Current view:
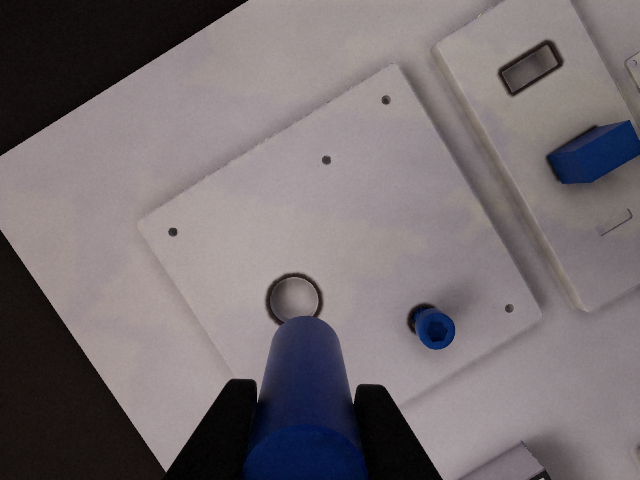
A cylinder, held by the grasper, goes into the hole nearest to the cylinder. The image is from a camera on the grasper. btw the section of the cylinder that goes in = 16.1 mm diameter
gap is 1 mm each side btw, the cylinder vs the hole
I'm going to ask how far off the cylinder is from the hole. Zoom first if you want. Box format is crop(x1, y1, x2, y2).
crop(130, 110, 500, 480)
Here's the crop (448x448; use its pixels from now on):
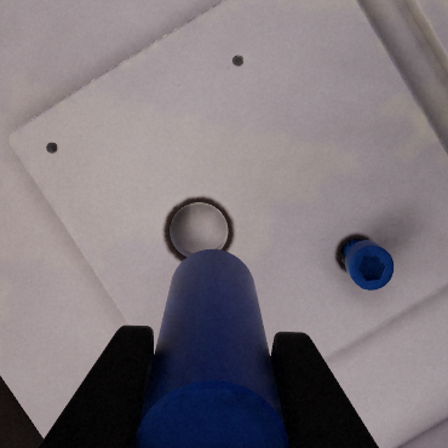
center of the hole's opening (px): (198, 231)
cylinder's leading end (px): (212, 290)
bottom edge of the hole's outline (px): (198, 260)
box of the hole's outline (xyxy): [169, 202, 227, 260]
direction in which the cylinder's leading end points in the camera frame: [-0.03, -0.11, 0.99]
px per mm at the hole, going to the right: 3.3

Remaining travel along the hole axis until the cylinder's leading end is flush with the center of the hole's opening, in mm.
Unclear when looking along the axis: about 56 to 75 mm. A side view would help.
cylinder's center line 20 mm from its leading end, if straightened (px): (212, 333)
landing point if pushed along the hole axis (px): (213, 216)

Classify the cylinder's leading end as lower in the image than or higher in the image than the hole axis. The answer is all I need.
higher

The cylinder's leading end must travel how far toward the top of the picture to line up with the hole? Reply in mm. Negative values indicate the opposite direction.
-4.8

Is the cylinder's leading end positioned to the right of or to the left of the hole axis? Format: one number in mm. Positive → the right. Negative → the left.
4.4

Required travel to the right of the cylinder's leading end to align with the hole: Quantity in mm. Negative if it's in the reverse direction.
-4.4

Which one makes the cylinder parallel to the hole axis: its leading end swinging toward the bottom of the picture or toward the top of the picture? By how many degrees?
1° down

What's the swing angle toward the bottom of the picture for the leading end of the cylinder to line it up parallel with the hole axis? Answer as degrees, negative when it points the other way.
1
